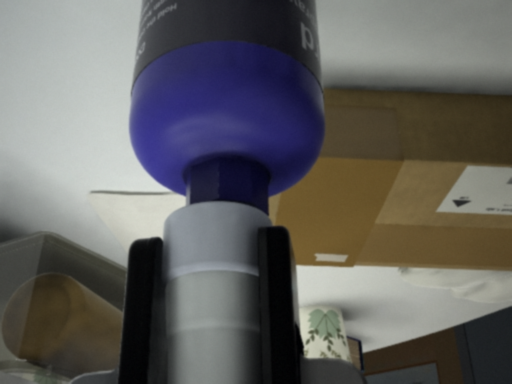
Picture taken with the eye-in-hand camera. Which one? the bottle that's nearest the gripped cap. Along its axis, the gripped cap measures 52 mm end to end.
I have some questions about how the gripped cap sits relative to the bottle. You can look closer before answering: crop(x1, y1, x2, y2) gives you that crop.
crop(90, 104, 370, 384)
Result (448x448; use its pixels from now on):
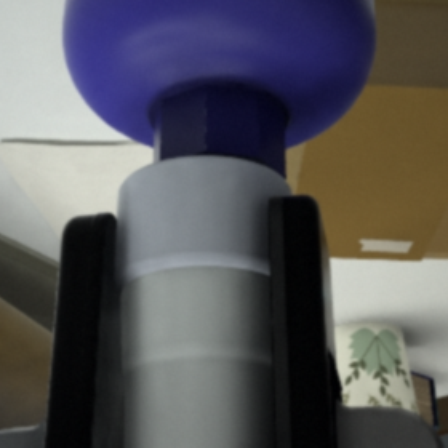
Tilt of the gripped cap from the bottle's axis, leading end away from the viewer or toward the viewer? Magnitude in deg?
1° toward
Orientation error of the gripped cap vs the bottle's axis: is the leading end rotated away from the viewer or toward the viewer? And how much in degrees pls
1° toward
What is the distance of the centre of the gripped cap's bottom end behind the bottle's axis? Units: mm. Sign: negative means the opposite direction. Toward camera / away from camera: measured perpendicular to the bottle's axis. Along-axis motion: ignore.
-0.4
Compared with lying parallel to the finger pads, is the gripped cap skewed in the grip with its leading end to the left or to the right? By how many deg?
0°
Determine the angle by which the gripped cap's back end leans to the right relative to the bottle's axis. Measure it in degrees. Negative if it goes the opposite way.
1
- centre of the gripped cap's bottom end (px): (205, 194)
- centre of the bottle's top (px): (218, 184)
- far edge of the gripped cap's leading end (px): (205, 228)
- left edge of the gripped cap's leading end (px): (118, 194)
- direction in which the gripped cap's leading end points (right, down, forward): [-0.02, -0.88, 0.47]
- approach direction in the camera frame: [-0.01, -0.87, 0.49]
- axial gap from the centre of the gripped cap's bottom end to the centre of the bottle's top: 1.9 mm
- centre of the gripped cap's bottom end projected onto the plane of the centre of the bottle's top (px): (205, 182)
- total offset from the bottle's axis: 1.9 mm
